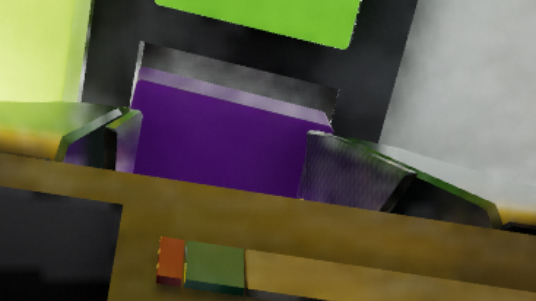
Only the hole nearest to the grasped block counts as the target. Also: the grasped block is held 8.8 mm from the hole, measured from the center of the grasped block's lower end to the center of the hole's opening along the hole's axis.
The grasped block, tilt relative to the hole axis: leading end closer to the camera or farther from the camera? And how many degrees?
farther, 18 degrees

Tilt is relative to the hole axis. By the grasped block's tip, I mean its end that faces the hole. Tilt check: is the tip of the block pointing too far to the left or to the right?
left

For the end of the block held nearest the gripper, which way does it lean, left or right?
right

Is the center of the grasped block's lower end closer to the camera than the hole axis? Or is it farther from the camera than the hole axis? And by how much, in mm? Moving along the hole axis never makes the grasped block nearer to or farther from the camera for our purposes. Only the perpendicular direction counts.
closer, 0.4 mm

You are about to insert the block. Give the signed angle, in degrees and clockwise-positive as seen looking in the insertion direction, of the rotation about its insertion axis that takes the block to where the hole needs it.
-3°

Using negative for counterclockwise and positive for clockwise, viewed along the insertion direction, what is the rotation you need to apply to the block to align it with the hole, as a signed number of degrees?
-3°

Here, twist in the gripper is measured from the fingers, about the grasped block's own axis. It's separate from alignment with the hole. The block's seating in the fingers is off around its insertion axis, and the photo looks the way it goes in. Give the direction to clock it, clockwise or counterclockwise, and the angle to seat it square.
counterclockwise, 5°

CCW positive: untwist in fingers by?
+5°
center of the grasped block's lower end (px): (209, 178)
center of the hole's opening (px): (221, 151)
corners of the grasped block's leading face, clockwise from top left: (140, 64), (326, 111), (276, 287), (95, 244)
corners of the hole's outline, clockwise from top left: (139, 40), (340, 88), (298, 256), (112, 209)
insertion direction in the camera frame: [0.18, -0.47, 0.87]
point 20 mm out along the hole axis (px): (194, 222)
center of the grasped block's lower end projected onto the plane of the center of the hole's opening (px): (221, 149)
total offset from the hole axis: 0.4 mm
